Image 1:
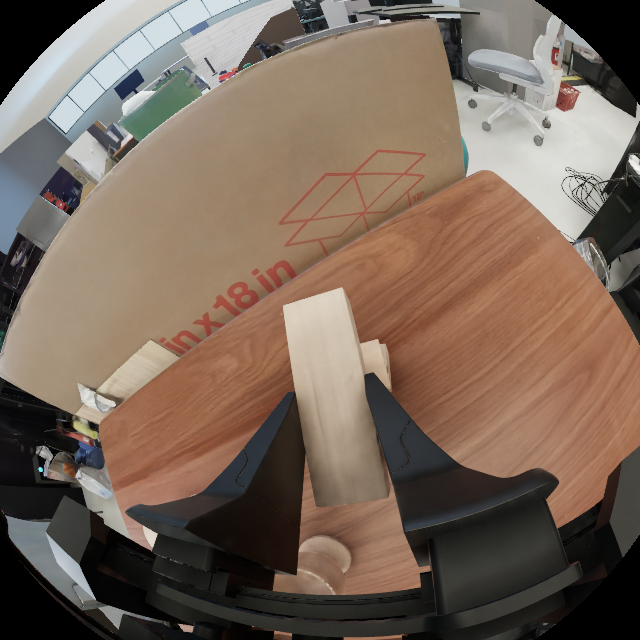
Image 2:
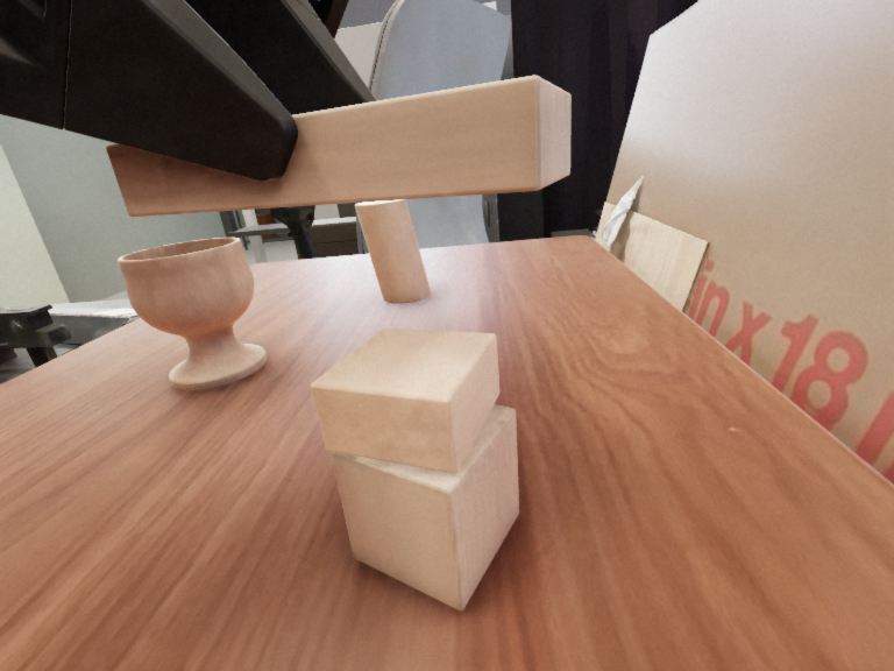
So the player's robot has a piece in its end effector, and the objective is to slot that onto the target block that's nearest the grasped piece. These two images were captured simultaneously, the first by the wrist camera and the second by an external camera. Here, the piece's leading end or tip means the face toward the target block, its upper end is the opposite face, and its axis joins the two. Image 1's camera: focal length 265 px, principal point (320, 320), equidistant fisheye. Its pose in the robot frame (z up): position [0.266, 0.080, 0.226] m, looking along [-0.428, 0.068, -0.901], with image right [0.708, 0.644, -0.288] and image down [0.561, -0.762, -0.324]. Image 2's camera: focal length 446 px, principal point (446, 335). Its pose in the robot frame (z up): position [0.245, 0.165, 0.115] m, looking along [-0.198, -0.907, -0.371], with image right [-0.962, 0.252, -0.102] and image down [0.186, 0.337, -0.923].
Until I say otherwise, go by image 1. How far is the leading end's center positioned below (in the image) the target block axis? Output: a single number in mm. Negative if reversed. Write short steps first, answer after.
Leading end at (339, 397), target block at (359, 368)
Gap along the axis ≈ 30.7 mm
Pushed straight on, it lands at (351, 400)
Its miss has a component of 31.2 px down in the image
Scale that way ≈ 1.77 px/mm
Offset = 31.2 / 1.77 = 17.6 mm
Answer: 17.6

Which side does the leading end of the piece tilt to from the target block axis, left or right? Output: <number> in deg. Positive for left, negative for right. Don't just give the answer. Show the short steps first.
Leading end at (339, 397)
10 mm back along its center line: (333, 396)
If it were straight, that would be at (333, 396)
The difference has a component of 0.1 px left
At about 2.38 px/mm, that's 0.1 / 2.38 = 0.0 mm
Its upper end leans asin(0.0 / 10) = 0° that way
Answer: 0

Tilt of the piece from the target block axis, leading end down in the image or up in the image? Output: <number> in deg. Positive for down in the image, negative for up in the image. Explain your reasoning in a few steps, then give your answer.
Leading end at (339, 397)
10 mm back along its center line: (333, 396)
If it were straight, that would be at (333, 396)
The difference has a component of 0.2 px up in the image
At about 2.41 px/mm, that's 0.2 / 2.41 = 0.1 mm
Its upper end leans asin(0.1 / 10) = 1° that way, so its leading end points down in the image
Answer: 1
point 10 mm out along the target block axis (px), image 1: (356, 365)
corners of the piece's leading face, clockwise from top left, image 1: (294, 315), (349, 299), (391, 488), (325, 497)
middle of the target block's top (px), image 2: (409, 355)
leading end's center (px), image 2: (337, 197)
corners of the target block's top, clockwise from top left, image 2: (304, 383), (383, 325), (499, 332), (448, 400)
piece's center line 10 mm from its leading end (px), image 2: (328, 145)
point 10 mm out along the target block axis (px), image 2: (402, 308)
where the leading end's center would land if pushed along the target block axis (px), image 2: (363, 335)

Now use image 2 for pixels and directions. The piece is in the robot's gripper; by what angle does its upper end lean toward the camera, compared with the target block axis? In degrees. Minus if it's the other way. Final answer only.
0

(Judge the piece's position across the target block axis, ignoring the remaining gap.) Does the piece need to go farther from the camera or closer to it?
Closer to the camera, by 16.0 mm.

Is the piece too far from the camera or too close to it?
Too far from the camera, by 16.0 mm.
